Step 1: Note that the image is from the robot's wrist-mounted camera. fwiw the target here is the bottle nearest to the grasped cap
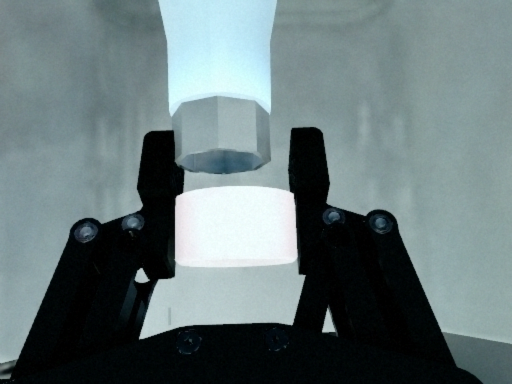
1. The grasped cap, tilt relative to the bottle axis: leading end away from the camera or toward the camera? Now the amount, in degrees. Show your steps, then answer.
Leading end at (235, 199)
10 mm back along its center line: (236, 238)
If it were straight, that would be at (236, 238)
The difference has a component of 0.0 px away from the camera
At about 0.48 px/mm, that's 0.0 / 0.48 = 0.0 mm
Its rear end leans asin(0.0 / 10) = 0° that way
Answer: 0°
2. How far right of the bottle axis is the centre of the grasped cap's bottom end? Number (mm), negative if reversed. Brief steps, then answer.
Leading end at (235, 199), bottle at (221, 162)
Gap along the axis ≈ 9.1 mm
Pushed straight on, it lands at (234, 164)
Its miss has a component of 12.8 px right
Scale that way ≈ 3.96 px/mm
Offset = 12.8 / 3.96 = 3.2 mm
Answer: +3.2
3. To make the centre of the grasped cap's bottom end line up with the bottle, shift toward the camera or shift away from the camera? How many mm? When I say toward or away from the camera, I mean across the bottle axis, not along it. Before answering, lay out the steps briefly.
Leading end at (235, 199), bottle at (221, 162)
Gap along the axis ≈ 9.1 mm
Pushed straight on, it lands at (234, 164)
Its miss has a component of 2.1 px away from the camera
Scale that way ≈ 1.05 px/mm
Offset = 2.1 / 1.05 = 2.0 mm
Answer: Toward, 2.0 mm
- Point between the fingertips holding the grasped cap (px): (235, 162)
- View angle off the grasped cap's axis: 79°
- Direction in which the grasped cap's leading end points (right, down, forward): [-0.03, -0.98, 0.21]
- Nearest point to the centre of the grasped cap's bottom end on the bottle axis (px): (222, 198)
